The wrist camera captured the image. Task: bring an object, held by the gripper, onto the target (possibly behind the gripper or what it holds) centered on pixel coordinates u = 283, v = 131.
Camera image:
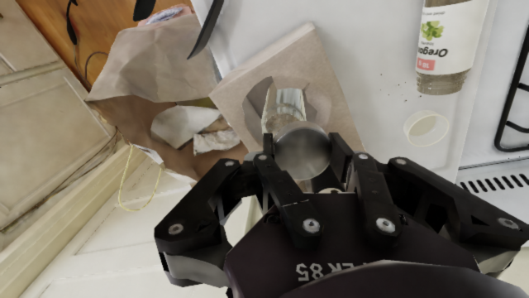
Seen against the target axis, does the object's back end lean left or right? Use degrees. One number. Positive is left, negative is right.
-7
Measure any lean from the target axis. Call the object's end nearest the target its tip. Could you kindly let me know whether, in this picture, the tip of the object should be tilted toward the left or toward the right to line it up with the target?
The tip should be tilted toward the right.
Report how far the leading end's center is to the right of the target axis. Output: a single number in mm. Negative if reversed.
13.4
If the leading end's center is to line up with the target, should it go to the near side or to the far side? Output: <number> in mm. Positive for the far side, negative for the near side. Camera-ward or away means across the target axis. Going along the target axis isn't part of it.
2.3
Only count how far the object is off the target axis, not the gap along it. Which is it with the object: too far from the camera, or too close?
Too close to the camera, 2.3 mm.
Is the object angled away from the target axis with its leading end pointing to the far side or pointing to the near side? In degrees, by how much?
8 deg to the far side
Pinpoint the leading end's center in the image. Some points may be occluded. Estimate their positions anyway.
(299, 147)
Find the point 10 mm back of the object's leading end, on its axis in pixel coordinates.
(301, 153)
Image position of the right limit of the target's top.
(305, 130)
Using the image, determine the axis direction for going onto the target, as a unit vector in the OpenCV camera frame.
[0.09, -0.57, 0.82]
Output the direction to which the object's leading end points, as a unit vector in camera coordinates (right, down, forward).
[-0.02, -0.44, 0.90]
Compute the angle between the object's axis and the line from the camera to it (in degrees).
28
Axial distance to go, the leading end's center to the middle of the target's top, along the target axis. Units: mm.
30.5 mm
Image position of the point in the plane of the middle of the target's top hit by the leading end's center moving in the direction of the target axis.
(298, 128)
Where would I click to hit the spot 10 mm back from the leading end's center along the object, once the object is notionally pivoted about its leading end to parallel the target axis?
(300, 155)
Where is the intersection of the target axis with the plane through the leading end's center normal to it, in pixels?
(282, 150)
